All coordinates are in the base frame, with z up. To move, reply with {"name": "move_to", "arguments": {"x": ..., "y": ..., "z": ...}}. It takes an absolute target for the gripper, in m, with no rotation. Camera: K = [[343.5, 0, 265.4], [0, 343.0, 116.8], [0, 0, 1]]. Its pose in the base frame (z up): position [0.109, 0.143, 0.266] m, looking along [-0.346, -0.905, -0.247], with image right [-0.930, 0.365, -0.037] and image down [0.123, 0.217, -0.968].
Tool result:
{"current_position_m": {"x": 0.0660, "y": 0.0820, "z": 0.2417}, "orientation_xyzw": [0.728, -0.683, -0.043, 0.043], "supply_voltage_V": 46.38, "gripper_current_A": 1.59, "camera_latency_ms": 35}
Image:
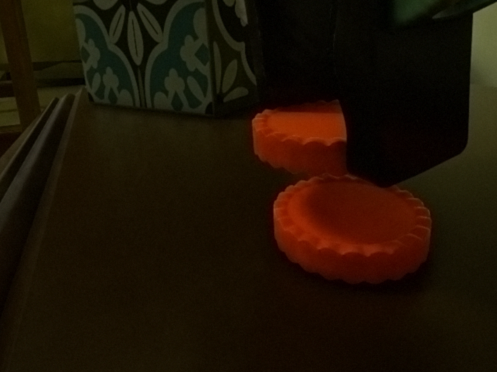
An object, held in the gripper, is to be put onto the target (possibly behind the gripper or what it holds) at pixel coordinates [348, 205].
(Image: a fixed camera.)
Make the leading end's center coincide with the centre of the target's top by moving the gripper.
{"name": "move_to", "arguments": {"x": 0.0640, "y": 0.0874, "z": 0.2298}}

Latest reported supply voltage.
46.38 V

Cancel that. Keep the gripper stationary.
{"name": "move_to", "arguments": {"x": 0.0660, "y": 0.0820, "z": 0.2417}}
